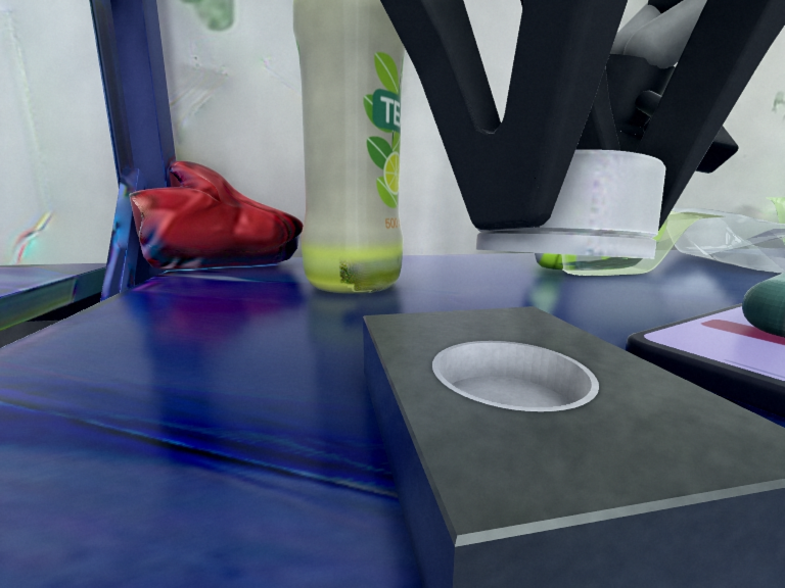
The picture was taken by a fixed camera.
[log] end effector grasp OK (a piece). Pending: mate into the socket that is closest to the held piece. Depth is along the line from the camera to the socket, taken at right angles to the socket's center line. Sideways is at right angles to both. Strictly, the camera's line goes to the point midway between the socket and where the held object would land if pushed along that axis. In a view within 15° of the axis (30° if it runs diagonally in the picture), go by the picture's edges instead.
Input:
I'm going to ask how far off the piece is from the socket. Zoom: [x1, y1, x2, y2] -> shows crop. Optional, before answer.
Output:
[300, 160, 700, 560]
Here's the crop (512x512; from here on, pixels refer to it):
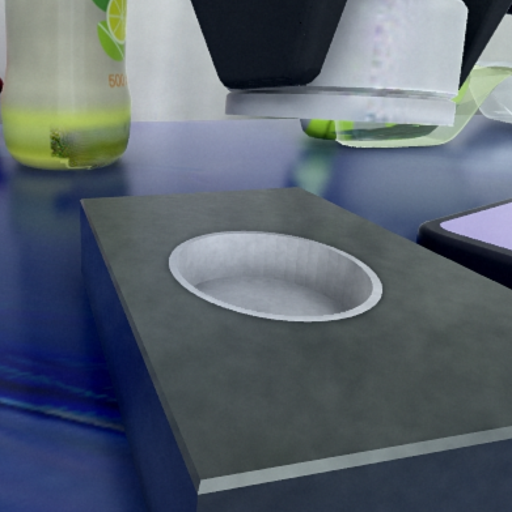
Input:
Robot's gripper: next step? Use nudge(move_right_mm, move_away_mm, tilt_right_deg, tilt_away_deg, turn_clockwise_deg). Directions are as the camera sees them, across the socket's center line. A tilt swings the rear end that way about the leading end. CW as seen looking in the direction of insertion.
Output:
nudge(-6.8, 1.3, 0, -7, 0)
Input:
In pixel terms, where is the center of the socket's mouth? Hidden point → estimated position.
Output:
[269, 267]
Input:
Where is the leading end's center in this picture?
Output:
[329, 119]
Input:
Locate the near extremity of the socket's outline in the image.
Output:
[260, 312]
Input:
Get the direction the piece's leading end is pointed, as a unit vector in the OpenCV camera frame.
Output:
[-0.05, 0.99, 0.13]
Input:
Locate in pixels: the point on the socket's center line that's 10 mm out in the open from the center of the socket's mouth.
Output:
[273, 211]
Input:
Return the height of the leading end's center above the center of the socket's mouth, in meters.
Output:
0.0259 m
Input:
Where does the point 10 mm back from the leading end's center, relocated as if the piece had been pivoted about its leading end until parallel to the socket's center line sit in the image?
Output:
[336, 51]
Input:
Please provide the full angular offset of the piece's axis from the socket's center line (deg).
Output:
7°
